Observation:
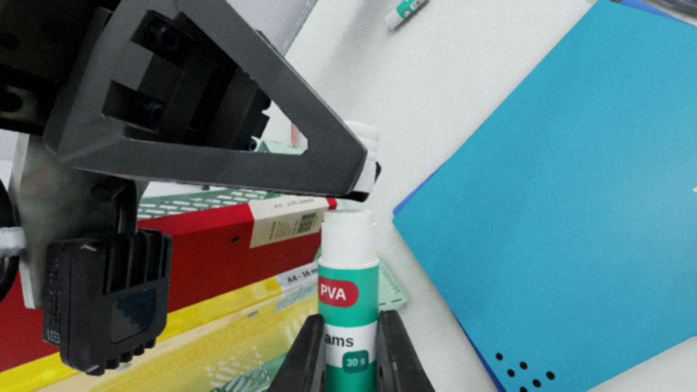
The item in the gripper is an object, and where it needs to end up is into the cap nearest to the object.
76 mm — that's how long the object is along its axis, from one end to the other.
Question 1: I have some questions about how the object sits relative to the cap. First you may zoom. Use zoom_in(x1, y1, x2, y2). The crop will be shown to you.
zoom_in(230, 140, 480, 390)
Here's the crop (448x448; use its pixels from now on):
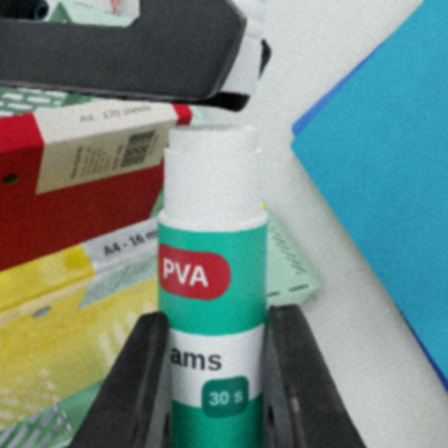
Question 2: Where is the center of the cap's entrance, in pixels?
[201, 88]
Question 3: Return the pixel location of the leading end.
[213, 126]
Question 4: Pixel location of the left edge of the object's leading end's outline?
[169, 126]
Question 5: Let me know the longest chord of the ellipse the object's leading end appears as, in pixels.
89
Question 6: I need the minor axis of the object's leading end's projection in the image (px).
5
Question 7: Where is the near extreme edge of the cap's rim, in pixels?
[201, 87]
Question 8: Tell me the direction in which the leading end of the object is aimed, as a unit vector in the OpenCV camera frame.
[0.01, -1.00, -0.01]
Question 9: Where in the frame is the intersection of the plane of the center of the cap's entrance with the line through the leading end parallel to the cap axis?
[217, 90]
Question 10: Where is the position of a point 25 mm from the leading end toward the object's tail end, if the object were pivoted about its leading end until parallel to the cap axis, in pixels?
[196, 266]
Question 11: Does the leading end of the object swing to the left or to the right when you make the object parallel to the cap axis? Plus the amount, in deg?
6.5° right
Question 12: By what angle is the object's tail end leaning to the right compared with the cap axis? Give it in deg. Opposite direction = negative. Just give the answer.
6.5
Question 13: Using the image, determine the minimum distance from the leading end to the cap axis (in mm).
3.3
